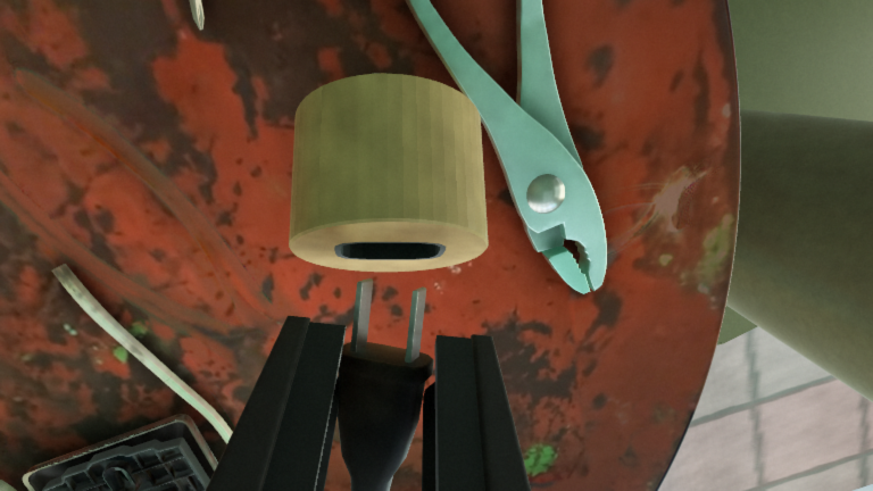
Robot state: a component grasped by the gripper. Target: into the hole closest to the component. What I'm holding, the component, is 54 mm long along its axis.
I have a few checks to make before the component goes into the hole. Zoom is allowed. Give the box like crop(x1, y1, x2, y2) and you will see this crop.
crop(150, 111, 530, 491)
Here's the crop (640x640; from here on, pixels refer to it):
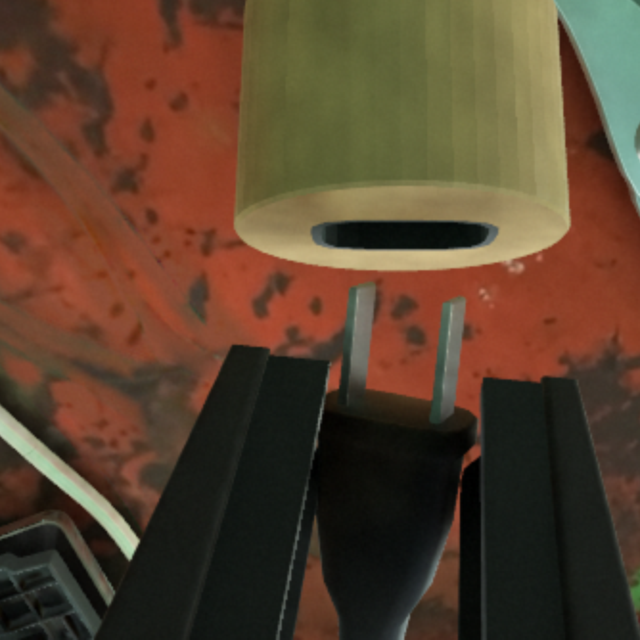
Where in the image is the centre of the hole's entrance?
[405, 236]
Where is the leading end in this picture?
[408, 291]
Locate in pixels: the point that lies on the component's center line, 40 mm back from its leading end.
[378, 577]
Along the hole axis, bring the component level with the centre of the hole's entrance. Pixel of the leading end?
[407, 221]
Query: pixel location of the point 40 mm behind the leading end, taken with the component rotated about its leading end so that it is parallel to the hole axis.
[411, 616]
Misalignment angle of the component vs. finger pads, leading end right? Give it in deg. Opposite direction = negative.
-1
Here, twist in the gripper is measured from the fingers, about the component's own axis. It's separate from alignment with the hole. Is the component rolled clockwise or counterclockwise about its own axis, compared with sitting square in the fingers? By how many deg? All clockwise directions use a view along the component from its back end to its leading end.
Counterclockwise, 21°
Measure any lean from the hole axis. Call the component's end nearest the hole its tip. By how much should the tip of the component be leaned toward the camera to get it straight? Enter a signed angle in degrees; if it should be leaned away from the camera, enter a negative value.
-20°
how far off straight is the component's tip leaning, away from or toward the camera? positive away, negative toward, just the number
-20°
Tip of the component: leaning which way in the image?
Right
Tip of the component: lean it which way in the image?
Left
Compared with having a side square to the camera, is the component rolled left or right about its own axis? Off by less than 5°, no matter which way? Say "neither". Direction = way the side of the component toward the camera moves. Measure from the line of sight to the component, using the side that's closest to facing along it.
Left
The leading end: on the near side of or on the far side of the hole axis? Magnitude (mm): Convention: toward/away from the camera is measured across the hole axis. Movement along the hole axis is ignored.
Near side, 8.1 mm
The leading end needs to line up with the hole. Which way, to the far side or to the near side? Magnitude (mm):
Far side, 8.1 mm
